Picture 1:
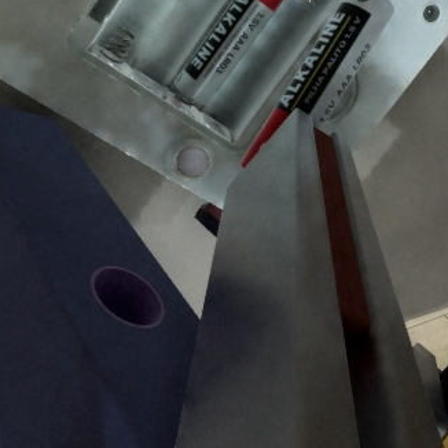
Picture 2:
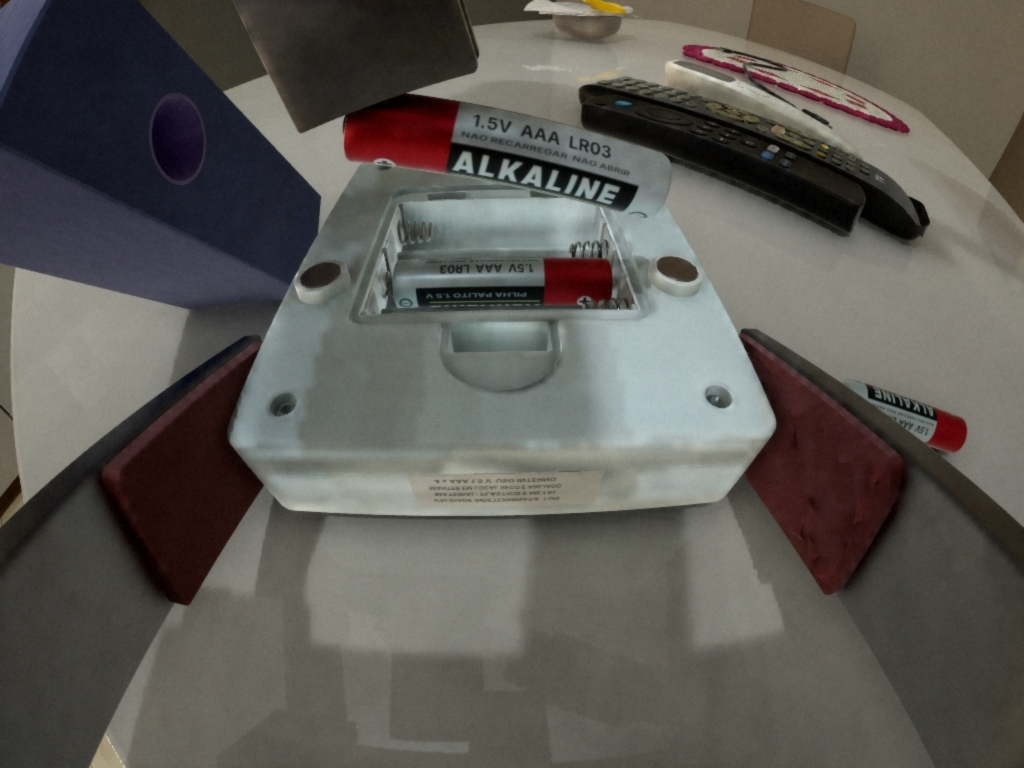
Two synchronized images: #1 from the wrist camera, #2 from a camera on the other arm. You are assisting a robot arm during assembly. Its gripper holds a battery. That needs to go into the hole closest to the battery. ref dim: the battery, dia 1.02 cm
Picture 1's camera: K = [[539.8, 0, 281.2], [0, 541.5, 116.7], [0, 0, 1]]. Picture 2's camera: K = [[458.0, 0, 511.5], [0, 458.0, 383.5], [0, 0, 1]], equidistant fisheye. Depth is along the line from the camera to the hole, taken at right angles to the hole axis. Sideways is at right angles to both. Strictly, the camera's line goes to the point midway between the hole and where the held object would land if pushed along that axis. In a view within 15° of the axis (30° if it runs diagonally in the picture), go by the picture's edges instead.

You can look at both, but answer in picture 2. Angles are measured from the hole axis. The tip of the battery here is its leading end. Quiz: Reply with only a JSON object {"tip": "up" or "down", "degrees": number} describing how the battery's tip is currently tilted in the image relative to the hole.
{"tip": "up", "degrees": 13.3}

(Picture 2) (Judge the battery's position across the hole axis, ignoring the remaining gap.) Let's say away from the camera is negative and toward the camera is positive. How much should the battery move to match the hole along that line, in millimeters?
-7.6 mm

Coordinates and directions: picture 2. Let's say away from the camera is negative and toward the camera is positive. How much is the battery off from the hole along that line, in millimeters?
+7.6 mm

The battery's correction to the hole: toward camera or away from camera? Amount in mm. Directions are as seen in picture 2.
Away from camera, 7.6 mm.

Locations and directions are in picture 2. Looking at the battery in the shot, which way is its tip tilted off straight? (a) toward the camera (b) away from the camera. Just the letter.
a

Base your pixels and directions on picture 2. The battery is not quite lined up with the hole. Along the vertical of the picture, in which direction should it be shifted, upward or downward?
Upward

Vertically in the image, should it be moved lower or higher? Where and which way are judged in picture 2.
Higher

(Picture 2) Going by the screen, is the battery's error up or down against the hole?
The error is down on the screen.
